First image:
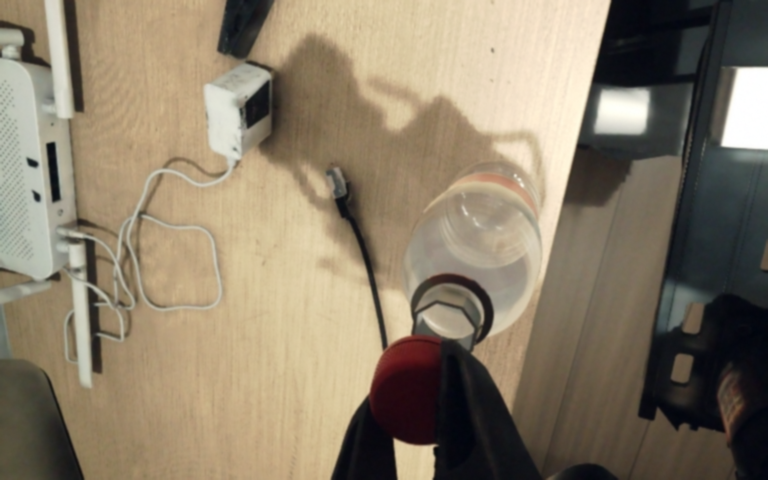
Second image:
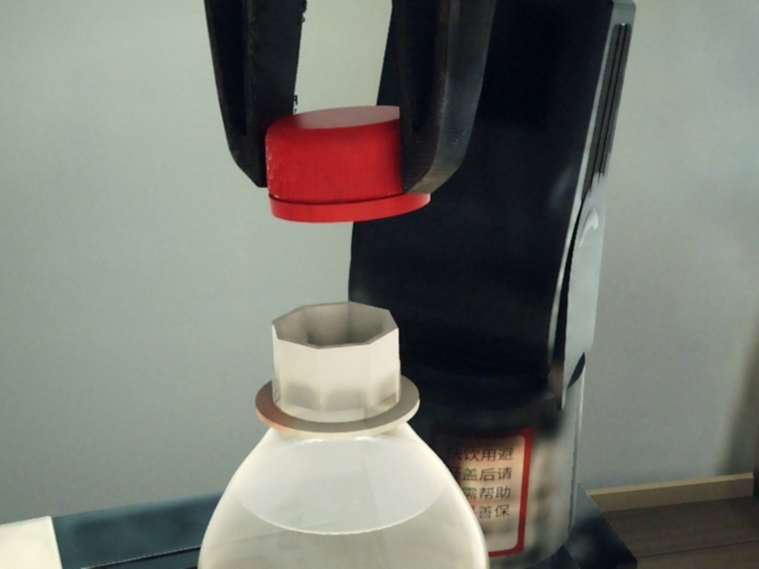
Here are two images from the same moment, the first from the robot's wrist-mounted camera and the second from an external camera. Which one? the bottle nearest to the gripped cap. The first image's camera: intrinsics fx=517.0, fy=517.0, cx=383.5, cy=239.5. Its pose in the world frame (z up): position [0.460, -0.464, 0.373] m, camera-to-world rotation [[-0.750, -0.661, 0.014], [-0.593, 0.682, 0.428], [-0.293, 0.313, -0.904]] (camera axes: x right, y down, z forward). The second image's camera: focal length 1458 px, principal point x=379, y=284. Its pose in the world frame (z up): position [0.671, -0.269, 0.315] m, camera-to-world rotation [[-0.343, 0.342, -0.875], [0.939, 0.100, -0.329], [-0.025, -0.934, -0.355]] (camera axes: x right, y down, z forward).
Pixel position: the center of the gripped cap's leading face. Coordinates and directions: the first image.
x=422, y=376
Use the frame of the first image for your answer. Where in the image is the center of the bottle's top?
x=443, y=331
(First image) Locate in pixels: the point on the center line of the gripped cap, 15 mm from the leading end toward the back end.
x=417, y=404
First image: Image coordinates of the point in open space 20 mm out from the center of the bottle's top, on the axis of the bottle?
x=432, y=360
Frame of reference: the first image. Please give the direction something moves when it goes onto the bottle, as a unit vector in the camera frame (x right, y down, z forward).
[0.29, -0.31, 0.90]
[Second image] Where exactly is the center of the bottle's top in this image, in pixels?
x=334, y=324
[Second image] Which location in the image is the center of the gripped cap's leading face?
x=350, y=204
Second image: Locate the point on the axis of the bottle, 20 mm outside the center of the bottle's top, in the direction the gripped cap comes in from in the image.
x=330, y=228
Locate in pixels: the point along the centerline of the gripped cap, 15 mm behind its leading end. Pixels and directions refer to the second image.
x=343, y=127
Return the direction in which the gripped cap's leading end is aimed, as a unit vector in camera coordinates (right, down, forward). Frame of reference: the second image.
[0.08, 0.96, 0.26]
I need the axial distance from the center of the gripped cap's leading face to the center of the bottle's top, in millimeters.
25.1 mm
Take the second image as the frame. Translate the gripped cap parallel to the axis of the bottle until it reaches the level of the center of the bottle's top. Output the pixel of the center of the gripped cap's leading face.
x=354, y=325
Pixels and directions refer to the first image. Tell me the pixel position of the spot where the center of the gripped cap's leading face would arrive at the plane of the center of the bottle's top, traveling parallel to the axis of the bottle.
x=438, y=339
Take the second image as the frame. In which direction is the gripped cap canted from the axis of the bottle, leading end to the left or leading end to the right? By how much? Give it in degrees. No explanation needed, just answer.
Right, 3°
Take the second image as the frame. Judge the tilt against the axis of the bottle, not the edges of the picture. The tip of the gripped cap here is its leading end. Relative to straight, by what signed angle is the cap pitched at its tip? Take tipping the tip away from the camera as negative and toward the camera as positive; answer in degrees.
+6°
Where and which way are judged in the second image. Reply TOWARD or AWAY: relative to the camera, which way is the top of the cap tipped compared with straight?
AWAY
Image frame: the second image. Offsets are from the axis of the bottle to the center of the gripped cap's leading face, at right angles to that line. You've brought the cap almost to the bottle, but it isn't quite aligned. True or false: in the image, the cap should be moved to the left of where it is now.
True
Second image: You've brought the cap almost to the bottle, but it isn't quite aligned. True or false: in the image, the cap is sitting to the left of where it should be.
False
